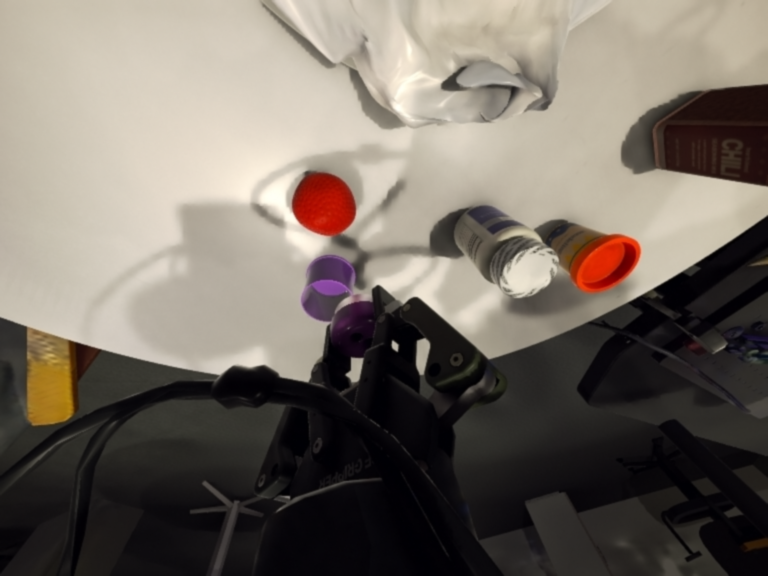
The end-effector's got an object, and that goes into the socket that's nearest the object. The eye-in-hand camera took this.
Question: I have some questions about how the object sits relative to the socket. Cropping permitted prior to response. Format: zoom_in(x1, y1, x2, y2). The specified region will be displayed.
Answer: zoom_in(250, 230, 430, 410)
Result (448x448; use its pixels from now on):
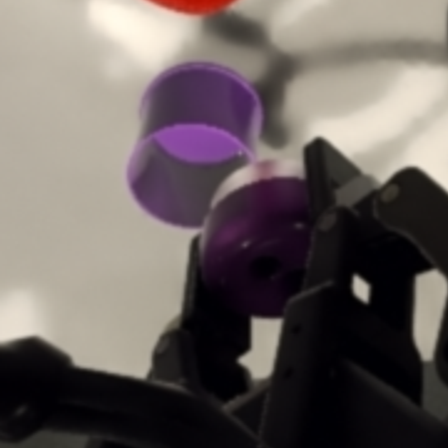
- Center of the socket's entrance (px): (194, 179)
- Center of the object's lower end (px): (275, 209)
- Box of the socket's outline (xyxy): [130, 127, 255, 226]
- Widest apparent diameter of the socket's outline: 126 px
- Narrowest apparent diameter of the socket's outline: 99 px
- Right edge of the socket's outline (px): (256, 181)
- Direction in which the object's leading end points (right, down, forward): [-0.16, -0.59, 0.79]
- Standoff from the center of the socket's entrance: 19.6 mm
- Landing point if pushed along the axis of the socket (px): (273, 173)
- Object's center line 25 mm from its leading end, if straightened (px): (277, 265)
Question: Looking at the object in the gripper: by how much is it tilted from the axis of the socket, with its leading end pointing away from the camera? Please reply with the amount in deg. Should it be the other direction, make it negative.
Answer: -3
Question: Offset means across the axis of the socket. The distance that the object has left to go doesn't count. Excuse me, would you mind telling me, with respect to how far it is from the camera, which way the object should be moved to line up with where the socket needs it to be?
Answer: Farther from the camera
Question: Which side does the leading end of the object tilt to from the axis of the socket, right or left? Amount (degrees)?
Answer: Left, 4 deg
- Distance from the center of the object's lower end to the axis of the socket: 26.7 mm
